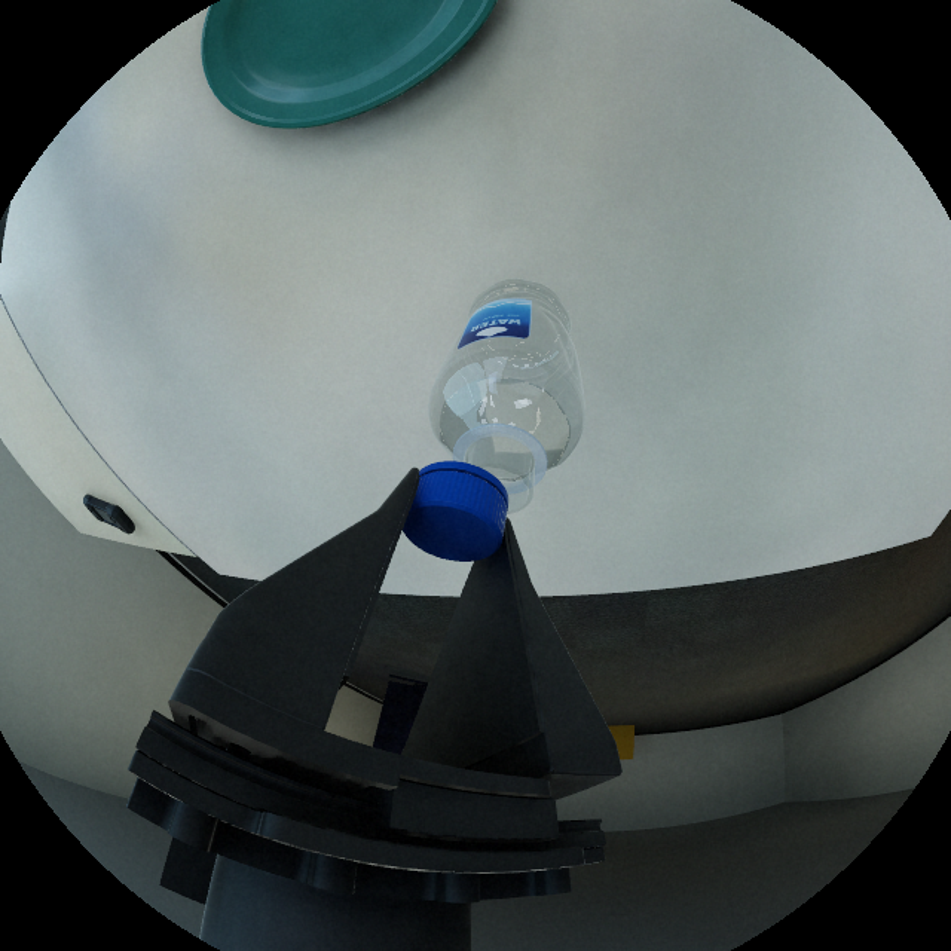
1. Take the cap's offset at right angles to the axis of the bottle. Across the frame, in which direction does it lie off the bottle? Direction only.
left

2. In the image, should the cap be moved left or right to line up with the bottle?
Right

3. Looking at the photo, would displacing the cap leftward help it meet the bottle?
No
